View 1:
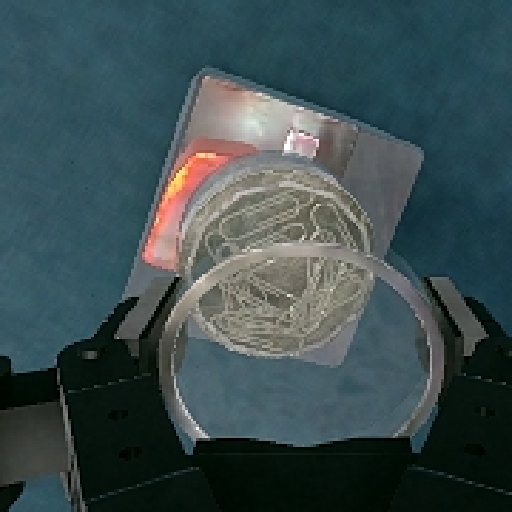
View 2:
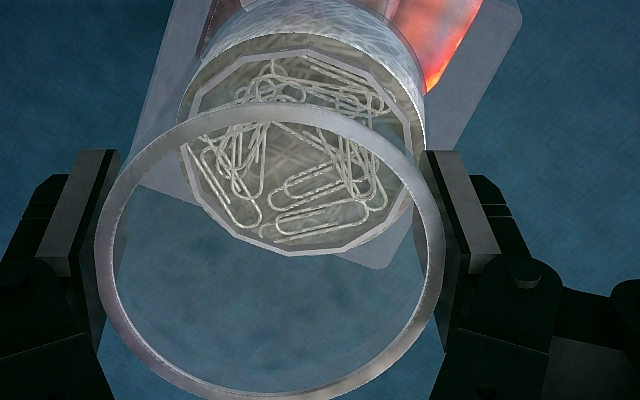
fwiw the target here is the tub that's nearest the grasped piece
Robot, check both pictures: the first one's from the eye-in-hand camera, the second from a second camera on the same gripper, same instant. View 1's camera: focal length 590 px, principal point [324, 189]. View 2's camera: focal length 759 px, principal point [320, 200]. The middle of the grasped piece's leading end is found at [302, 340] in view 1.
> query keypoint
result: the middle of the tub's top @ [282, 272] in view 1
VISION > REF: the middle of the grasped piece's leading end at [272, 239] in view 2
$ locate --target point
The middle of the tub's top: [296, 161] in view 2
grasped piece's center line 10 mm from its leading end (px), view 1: [302, 367]
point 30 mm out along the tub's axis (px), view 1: [297, 318]
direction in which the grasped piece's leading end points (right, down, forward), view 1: [-0.03, -0.35, 0.94]
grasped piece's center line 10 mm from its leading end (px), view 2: [272, 266]
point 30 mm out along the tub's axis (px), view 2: [277, 234]
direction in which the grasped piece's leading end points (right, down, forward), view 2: [-0.06, -0.43, 0.90]
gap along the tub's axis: 35.7 mm
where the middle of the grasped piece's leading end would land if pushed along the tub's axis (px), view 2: [295, 150]
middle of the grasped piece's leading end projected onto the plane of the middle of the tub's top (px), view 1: [283, 281]
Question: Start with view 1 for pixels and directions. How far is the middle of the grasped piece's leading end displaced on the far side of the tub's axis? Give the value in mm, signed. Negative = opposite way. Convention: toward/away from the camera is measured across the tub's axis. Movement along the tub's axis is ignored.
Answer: 2.8
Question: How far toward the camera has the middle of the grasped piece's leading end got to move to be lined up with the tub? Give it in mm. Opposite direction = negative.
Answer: 2.8
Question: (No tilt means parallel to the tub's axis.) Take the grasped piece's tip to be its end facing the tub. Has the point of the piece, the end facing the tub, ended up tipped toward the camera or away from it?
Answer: Toward the camera
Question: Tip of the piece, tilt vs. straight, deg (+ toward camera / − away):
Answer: 4°
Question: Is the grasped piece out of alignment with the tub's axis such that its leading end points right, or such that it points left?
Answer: right
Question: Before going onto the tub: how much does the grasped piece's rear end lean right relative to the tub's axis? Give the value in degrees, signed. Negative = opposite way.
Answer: -10
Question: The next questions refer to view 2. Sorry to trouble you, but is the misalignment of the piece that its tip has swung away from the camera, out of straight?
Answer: Yes
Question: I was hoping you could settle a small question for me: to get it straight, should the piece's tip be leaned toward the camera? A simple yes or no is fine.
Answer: Yes
